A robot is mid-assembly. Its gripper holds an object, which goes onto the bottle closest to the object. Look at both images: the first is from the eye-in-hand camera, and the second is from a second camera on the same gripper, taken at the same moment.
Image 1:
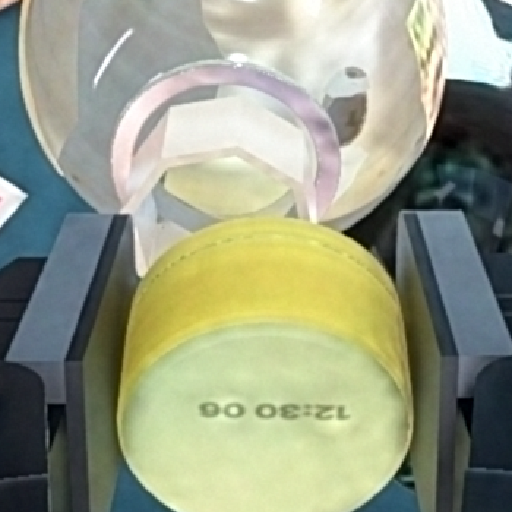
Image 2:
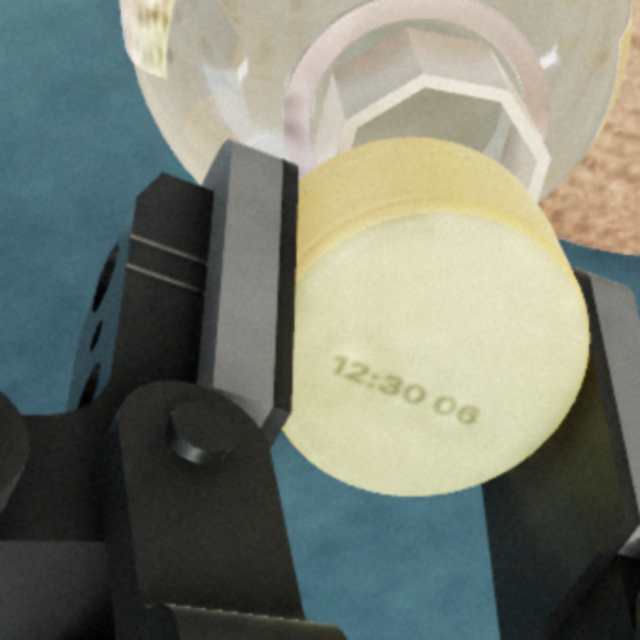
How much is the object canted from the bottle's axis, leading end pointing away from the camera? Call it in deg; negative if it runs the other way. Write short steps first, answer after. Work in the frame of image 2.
Leading end at (403, 279)
10 mm back along its center line: (419, 326)
If it were straight, that would be at (418, 330)
The difference has a component of 3.9 px closer to the camera
At about 9.15 px/mm, that's 3.9 / 9.15 = 0.4 mm
Its rear end leans asin(0.4 / 10) = 2° that way, so its leading end points farther from the camera
=> 2

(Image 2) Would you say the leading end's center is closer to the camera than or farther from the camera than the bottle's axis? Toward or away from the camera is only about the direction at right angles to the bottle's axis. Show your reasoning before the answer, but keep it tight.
Image 2: leading end at (403, 279), bottle at (438, 180)
Image 1: leading end at (266, 324), bottle at (219, 230)
Let g be the gap along the axis, d the offset away from image 2's camera, and s the offset to the right in image 2
s ≈ -6.6 mm
In image 2 it looks 8.0 mm out along the axis: 0.45 g + 0.89 d + 0.03 s = 8.0
In image 1 it looks 9.9 mm out along the axis: 0.56 g - 0.57 d + 0.6 s = 9.9
Solving: g = 22.5 mm, d = -2.2 mm
=> closer

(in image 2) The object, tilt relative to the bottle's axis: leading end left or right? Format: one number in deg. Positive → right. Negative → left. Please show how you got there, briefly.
Leading end at (403, 279)
10 mm back along its center line: (419, 326)
If it were straight, that would be at (418, 330)
The difference has a component of 2.0 px right
At about 10.71 px/mm, that's 2.0 / 10.71 = 0.2 mm
Its rear end leans asin(0.2 / 10) = 1° that way, so its leading end points left
=> -1

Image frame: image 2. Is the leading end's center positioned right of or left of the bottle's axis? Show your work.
Leading end at (403, 279), bottle at (438, 180)
Gap along the axis ≈ 22.5 mm
Pushed straight on, it lands at (375, 181)
Its miss has a component of 60.5 px left
Scale that way ≈ 9.18 px/mm
Offset = 60.5 / 9.18 = 6.6 mm
=> left

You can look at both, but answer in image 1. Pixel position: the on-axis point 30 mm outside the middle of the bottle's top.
(205, 387)

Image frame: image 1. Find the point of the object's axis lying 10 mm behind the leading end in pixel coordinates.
(265, 386)

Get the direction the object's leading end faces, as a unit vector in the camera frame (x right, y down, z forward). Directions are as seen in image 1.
[-0.05, -0.51, 0.86]

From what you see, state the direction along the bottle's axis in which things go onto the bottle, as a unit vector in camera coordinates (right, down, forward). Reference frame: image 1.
[-0.03, -0.47, 0.88]

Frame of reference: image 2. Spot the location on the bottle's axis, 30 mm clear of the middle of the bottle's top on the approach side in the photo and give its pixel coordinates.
(486, 315)

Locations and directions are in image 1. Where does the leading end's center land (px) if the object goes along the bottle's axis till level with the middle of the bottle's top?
(270, 213)

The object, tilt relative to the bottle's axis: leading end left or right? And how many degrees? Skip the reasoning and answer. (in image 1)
1 degree left

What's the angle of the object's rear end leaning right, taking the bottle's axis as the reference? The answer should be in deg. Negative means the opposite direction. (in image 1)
1

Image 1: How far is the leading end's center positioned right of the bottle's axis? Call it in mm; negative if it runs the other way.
6.3

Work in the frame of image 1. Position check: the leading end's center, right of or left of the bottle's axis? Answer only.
right
